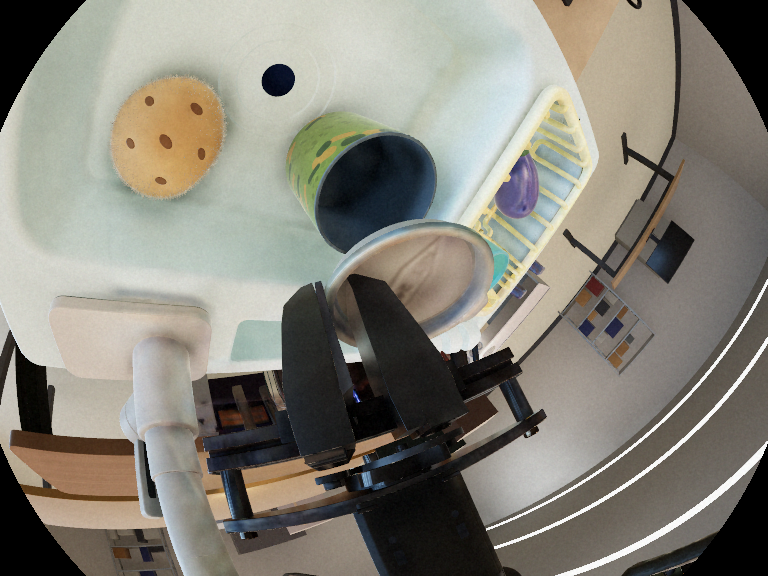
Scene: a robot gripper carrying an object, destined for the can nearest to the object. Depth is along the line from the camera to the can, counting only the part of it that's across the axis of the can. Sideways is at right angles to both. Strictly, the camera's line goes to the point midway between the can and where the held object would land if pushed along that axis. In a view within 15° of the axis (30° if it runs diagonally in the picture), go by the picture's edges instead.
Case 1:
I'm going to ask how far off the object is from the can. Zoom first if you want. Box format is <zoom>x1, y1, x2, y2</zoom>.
<zoom>220, 80, 520, 380</zoom>
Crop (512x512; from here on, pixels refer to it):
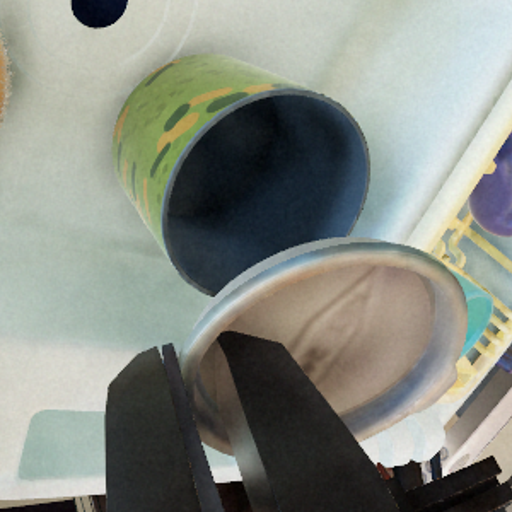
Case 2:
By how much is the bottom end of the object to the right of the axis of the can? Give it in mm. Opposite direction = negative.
-16.6
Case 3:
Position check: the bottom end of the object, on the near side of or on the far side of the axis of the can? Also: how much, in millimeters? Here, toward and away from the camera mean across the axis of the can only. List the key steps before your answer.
Leading end at [320, 347], can at [276, 203]
Gap along the axis ≈ 39.6 mm
Pushed straight in, it lands at [240, 256]
Its miss has a component of 12.4 px to the far side
Scale that way ≈ 2.82 px/mm
Offset = 12.4 / 2.82 = 4.4 mm
So: 4.4 mm to the far side
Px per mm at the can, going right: 3.8
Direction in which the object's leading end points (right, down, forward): [-0.27, -0.72, 0.63]
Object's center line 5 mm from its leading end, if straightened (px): [332, 361]
